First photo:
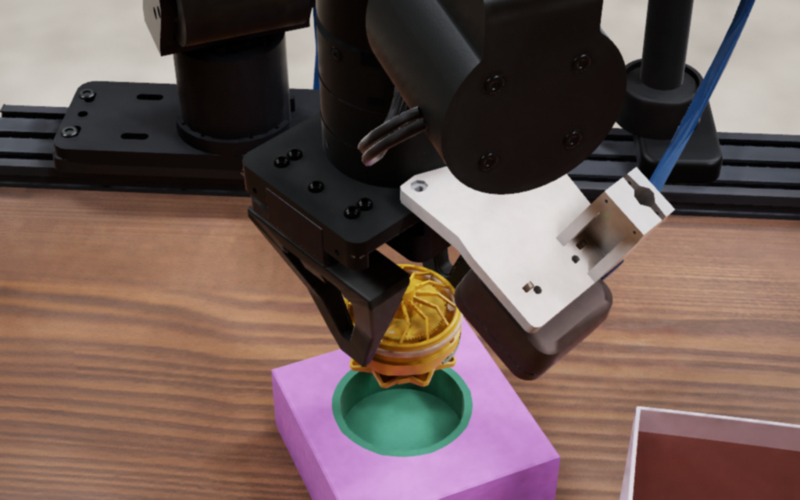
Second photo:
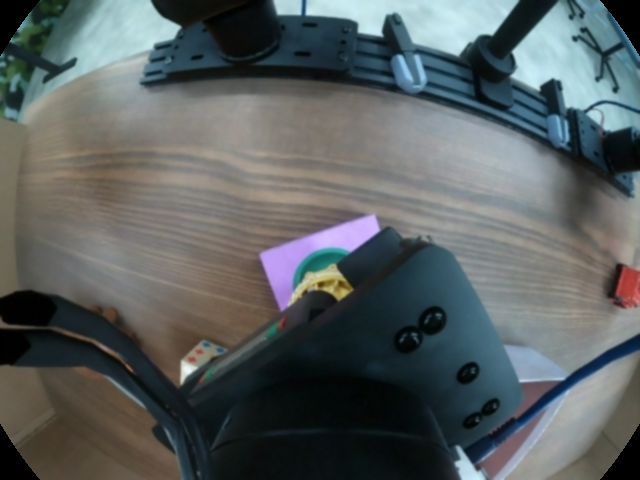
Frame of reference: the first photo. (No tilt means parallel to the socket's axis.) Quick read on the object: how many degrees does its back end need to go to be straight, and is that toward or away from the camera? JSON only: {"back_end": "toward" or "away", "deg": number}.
{"back_end": "away", "deg": 3.4}
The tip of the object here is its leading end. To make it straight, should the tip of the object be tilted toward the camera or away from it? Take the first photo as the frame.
The tip should be tilted 3.4° toward the camera.
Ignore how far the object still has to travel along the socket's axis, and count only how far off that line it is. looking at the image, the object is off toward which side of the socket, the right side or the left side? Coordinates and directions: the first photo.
the left side
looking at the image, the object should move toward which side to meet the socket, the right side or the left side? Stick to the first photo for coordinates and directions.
the right side
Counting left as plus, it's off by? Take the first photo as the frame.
0.7 mm
